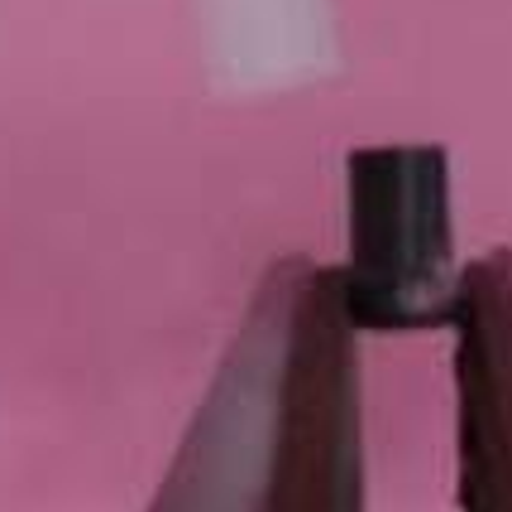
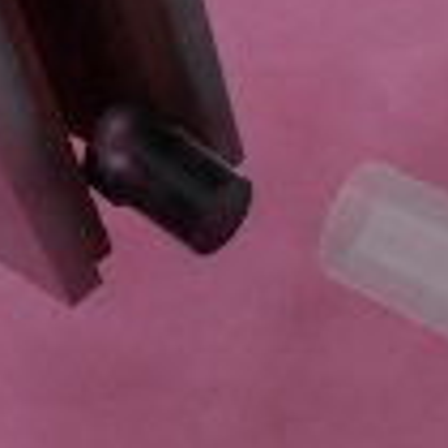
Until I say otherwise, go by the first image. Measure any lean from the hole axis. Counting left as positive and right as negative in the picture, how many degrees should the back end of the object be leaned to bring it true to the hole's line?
-8.8°
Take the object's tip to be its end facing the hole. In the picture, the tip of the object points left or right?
right
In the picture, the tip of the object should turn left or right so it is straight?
left
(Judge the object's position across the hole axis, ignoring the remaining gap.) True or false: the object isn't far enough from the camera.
True
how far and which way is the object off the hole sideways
7 mm right
